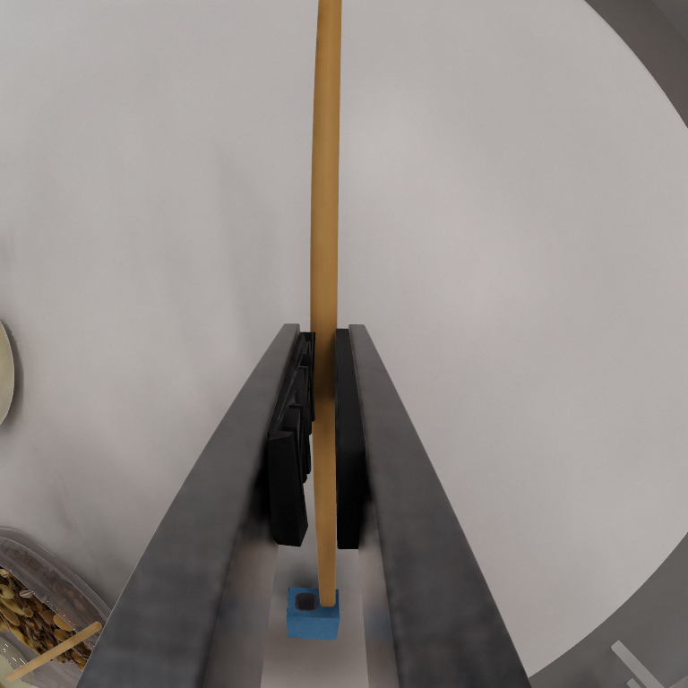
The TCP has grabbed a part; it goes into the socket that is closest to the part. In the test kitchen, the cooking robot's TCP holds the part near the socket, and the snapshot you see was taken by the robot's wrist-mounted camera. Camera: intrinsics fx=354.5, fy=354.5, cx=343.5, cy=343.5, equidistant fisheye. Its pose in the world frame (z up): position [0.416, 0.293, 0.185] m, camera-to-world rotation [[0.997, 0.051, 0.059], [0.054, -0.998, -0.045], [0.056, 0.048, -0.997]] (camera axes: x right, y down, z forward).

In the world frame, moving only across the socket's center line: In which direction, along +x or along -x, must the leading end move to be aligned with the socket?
-x
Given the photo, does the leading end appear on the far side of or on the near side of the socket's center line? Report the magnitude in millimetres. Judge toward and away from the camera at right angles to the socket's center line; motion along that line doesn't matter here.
0 mm
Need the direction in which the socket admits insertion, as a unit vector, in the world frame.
[-0.01, -0.97, -0.25]
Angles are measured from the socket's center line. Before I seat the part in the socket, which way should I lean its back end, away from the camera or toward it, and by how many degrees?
Away from the camera, by 5 degrees.
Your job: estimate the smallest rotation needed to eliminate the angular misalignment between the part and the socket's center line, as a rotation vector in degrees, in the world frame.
[-5, 1, -3]
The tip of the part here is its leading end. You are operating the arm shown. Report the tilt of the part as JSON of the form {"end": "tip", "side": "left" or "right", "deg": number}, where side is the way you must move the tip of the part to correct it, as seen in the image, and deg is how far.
{"end": "tip", "side": "left", "deg": 3}
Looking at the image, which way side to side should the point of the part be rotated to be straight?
Left
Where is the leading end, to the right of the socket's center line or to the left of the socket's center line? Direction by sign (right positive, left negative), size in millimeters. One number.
10
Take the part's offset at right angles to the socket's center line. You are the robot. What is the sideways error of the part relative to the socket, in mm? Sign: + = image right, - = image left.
+10 mm
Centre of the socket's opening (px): [306, 601]
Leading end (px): [327, 601]
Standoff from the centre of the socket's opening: 1 mm
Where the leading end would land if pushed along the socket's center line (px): [327, 602]
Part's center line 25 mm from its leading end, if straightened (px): [330, 571]
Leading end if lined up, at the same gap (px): [306, 600]
